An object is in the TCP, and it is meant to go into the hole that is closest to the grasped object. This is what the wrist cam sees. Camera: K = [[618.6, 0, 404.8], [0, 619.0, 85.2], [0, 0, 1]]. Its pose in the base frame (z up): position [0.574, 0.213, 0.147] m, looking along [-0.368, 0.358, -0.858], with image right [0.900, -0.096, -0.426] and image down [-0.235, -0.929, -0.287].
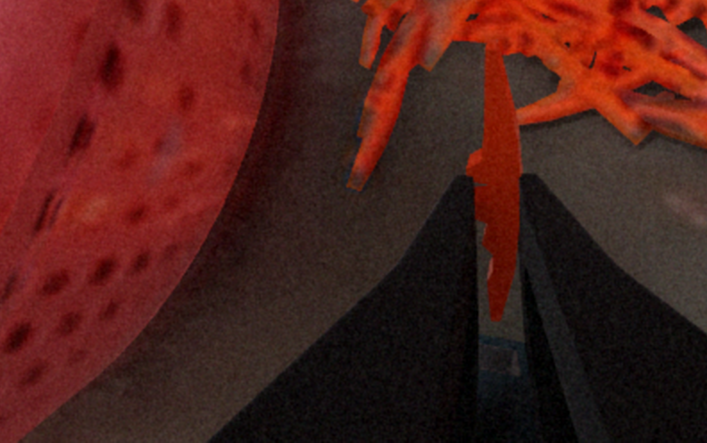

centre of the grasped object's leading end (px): [497, 310]
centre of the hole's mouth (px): [487, 357]
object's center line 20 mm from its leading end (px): [497, 209]
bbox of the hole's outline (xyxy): [458, 340, 518, 375]
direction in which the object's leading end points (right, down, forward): [0.05, 0.94, 0.33]
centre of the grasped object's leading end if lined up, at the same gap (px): [499, 293]
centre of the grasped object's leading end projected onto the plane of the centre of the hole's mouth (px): [484, 378]
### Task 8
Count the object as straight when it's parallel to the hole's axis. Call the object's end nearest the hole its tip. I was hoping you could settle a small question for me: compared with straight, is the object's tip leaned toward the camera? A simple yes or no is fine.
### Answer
No
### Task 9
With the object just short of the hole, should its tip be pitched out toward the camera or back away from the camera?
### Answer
Out toward the camera
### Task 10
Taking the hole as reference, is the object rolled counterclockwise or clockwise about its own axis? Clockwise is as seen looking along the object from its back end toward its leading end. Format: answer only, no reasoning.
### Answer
clockwise
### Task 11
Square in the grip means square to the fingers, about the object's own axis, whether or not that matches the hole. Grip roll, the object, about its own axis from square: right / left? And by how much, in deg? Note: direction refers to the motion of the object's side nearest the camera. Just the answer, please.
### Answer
6° left
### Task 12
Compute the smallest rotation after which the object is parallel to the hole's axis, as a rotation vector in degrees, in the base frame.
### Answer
[-13, 8, -4]
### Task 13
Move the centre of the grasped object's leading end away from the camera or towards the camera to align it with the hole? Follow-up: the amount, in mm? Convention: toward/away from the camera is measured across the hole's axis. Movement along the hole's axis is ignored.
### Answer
7.2 mm away
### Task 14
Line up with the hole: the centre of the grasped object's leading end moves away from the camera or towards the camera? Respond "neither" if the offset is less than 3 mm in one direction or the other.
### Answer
away
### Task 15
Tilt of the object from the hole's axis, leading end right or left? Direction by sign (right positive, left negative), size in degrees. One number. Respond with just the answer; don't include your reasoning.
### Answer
8
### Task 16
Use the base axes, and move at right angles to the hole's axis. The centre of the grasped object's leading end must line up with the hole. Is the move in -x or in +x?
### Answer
-x
